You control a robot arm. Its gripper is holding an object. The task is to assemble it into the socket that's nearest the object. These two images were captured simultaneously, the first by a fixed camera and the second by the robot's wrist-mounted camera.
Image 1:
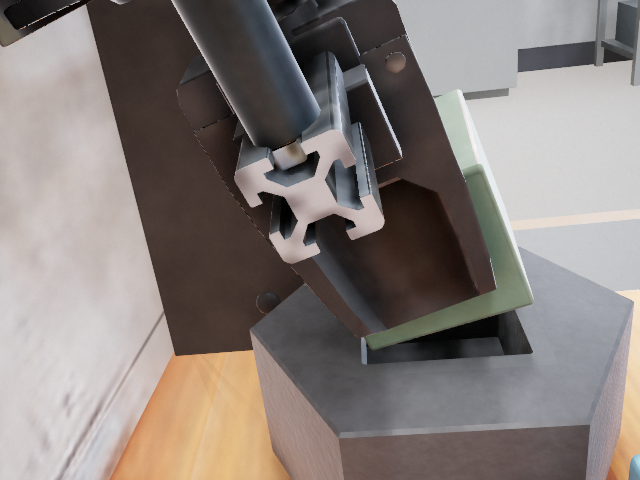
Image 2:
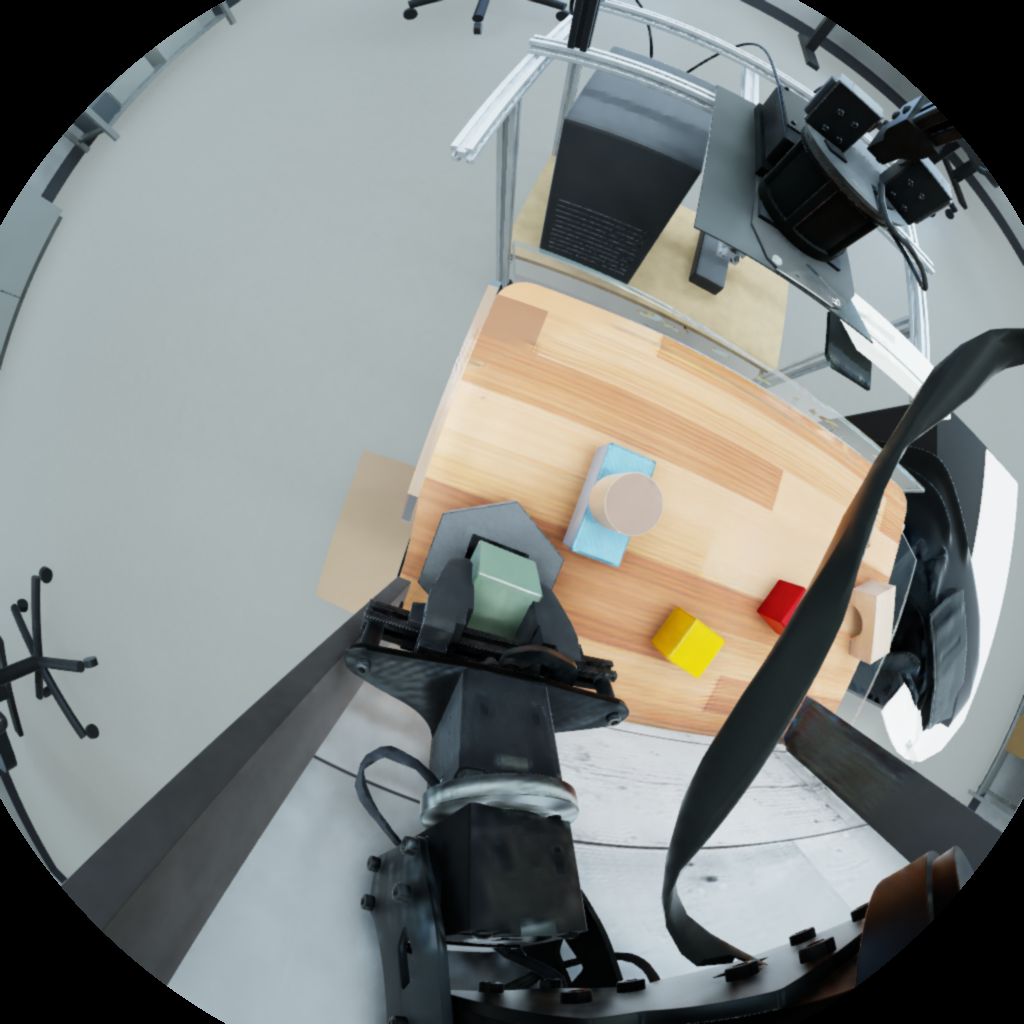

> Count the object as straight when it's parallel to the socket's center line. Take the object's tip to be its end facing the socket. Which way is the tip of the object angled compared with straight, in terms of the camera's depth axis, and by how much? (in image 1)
Away from the camera, 11°

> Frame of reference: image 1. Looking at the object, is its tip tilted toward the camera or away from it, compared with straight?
away

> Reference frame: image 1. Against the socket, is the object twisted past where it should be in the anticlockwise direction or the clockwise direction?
clockwise

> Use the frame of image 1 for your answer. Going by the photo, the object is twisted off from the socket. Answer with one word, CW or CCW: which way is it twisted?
CW

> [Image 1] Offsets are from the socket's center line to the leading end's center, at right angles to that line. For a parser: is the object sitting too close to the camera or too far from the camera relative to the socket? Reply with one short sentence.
It is too close to the camera.

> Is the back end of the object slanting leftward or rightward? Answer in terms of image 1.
It slants leftward.

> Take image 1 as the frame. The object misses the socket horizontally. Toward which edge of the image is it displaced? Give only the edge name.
right
